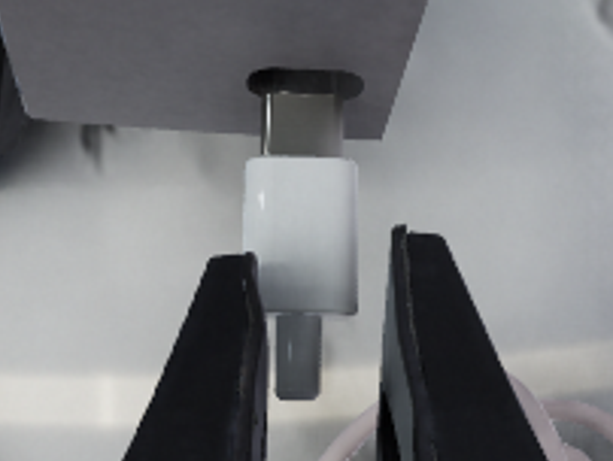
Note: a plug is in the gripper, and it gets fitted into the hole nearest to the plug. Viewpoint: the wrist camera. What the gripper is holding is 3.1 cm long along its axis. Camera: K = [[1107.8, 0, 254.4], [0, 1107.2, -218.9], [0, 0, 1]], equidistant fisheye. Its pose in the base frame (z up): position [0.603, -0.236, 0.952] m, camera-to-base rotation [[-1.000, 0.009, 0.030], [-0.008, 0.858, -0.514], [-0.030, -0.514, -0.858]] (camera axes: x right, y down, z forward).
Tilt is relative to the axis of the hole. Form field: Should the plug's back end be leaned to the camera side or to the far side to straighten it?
The back end should be leaned 6.7° to the camera side.
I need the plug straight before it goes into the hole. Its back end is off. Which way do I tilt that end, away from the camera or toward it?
Toward the camera.
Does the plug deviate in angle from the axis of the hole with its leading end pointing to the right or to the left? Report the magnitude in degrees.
left, 0.5°
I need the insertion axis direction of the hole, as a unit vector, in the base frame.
[-0.03, -0.98, -0.20]
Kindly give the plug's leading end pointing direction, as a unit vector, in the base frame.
[-0.02, -1.00, -0.09]
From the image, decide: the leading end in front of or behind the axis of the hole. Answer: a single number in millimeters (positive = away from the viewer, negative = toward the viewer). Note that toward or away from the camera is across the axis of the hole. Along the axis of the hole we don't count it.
0.7
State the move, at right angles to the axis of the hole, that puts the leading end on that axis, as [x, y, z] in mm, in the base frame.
[-0.2, -0.1, 0.7]
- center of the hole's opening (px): (305, 85)
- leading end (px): (302, 96)
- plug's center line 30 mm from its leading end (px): (297, 394)
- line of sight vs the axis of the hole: 63.0°
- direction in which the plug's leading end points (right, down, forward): [0.03, -0.81, 0.59]
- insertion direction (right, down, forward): [0.04, -0.73, 0.68]
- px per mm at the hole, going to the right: 10.0
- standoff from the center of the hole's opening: 0.9 mm
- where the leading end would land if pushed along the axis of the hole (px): (302, 88)
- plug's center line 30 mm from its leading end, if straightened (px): (294, 389)
